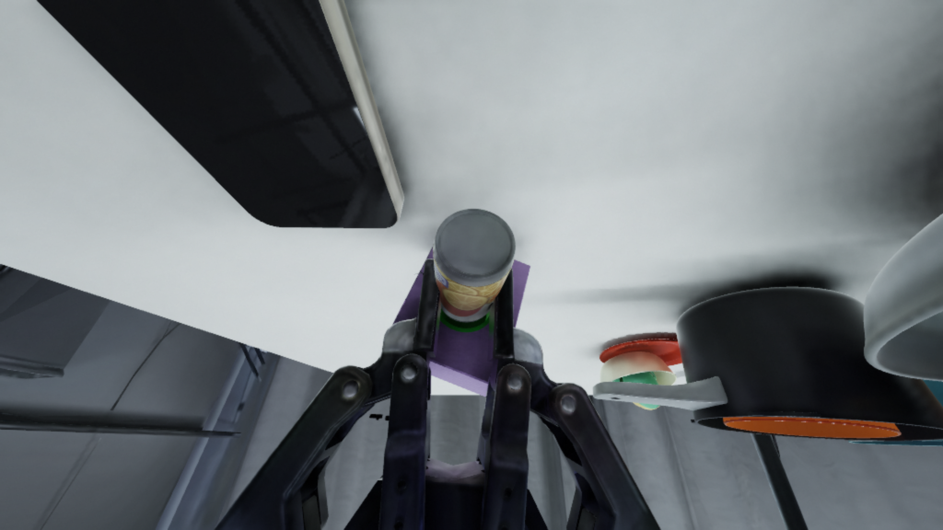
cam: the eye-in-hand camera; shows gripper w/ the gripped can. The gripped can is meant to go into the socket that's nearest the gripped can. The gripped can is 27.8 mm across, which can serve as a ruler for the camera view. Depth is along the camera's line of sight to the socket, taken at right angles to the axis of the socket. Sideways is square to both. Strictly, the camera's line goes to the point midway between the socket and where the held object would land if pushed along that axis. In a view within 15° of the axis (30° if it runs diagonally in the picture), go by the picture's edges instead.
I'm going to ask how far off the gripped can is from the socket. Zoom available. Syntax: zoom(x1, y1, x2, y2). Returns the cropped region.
zoom(410, 190, 560, 340)
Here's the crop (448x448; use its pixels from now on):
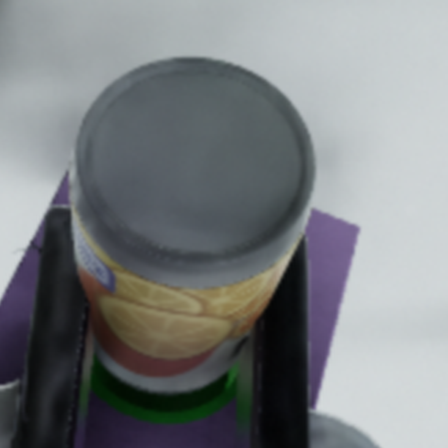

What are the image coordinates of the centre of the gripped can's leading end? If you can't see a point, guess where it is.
(167, 313)

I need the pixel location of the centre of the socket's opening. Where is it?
(163, 329)

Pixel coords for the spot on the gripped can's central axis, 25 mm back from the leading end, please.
(179, 250)

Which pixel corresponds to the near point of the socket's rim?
(128, 402)

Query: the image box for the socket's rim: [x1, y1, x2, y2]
[78, 255, 245, 411]

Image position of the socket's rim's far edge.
(195, 264)

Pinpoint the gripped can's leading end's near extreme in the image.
(131, 388)

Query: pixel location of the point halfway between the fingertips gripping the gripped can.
(175, 241)

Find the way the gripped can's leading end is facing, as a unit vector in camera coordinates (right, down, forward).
[-0.08, 0.44, 0.90]

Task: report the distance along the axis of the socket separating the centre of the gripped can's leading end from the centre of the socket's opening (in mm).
6.4

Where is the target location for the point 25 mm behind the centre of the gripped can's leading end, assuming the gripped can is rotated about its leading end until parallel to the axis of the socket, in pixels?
(204, 236)

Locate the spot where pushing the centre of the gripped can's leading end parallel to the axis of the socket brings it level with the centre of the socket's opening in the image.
(159, 329)

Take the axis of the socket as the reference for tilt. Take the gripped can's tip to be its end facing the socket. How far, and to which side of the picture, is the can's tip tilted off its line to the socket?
5° to the right

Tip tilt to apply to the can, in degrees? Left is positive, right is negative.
+5°

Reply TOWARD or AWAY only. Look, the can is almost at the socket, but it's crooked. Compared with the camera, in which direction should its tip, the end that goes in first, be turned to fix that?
TOWARD

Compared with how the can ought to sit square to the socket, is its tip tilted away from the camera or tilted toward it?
Away from the camera

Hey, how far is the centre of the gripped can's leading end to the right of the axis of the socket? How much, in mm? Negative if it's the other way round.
-0.6

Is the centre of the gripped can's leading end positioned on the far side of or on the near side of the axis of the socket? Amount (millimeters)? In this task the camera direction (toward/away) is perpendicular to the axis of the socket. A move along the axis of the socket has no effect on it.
0.4 mm to the near side
